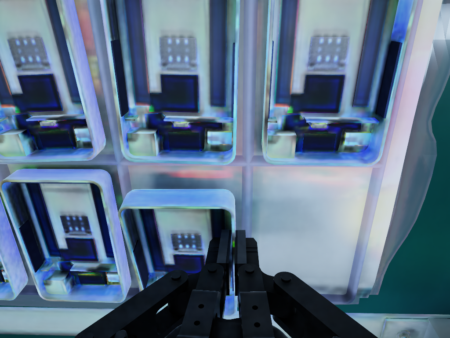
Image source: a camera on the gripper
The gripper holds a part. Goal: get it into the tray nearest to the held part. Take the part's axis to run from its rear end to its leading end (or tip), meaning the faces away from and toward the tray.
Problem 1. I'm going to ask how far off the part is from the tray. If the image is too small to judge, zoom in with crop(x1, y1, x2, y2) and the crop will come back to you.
crop(40, 88, 290, 338)
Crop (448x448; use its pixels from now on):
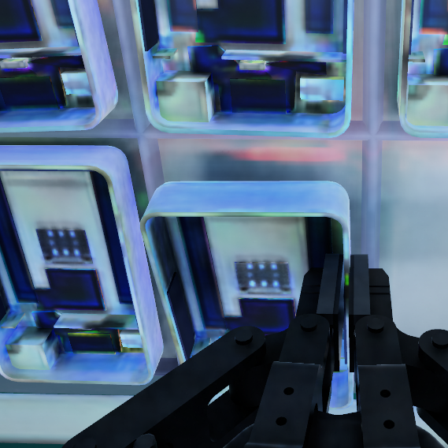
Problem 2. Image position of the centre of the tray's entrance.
(266, 270)
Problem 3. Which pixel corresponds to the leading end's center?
(265, 285)
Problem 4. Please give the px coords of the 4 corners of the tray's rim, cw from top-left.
(144, 137), (369, 139), (365, 379), (185, 373)
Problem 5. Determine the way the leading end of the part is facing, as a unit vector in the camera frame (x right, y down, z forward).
[0.05, -0.56, 0.83]
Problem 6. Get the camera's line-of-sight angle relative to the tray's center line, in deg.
39.5
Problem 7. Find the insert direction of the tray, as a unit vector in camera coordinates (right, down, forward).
[0.05, -0.44, 0.90]
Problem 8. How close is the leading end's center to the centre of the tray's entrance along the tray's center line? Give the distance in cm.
0.86 cm
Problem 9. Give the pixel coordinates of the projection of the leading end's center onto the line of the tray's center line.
(263, 284)
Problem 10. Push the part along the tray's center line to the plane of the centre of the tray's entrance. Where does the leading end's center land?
(268, 272)
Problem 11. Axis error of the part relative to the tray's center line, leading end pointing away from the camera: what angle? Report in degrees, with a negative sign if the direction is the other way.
-7.5
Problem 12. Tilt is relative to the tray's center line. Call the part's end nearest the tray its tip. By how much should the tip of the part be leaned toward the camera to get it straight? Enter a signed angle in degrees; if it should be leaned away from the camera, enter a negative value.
-7.5°
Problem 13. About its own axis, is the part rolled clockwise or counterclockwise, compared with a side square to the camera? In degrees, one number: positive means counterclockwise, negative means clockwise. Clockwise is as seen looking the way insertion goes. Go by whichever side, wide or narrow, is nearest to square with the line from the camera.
13.1
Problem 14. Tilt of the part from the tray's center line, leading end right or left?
Left
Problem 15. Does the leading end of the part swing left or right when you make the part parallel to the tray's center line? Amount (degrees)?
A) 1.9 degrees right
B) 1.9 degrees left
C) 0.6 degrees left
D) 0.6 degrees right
A
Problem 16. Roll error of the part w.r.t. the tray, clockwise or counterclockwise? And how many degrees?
1.1 degrees counterclockwise
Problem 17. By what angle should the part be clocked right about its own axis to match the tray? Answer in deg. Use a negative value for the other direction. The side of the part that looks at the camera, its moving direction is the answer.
1.1
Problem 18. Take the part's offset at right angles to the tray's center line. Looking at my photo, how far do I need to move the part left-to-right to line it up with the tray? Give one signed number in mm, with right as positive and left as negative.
-1.1 mm
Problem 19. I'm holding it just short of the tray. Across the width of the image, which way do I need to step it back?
To the left.
